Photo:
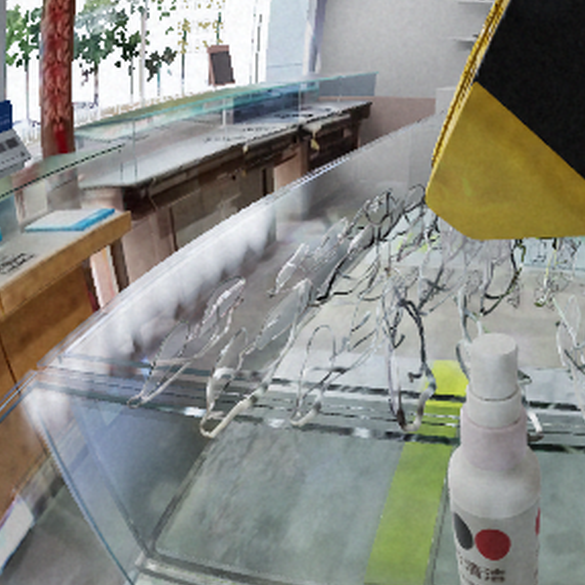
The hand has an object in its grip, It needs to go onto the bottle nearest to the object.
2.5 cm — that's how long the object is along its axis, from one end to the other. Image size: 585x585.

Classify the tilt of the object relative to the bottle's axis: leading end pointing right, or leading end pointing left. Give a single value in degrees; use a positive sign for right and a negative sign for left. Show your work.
Leading end at [477, 277]
10 mm back along its center line: [475, 239]
If it were straight, that would be at [479, 237]
The difference has a component of 3.7 px left
At about 4.23 px/mm, that's 3.7 / 4.23 = 0.9 mm
Its top leans asin(0.9 / 10) = 5° that way, so its leading end points right
Final answer: 5
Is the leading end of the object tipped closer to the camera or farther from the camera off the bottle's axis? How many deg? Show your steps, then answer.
If it were straight, the object would be seen about 67° from end-on
It's seen about 61° from end-on
Its top leans 67 - 61 = 6° closer to the camera, so its leading end points farther from the camera
Final answer: farther, 6°
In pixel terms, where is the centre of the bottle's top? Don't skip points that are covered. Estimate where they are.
[494, 343]
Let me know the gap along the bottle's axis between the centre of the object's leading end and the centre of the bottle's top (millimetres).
18.1 mm
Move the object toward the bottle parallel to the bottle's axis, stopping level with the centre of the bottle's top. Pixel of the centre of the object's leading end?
[476, 343]
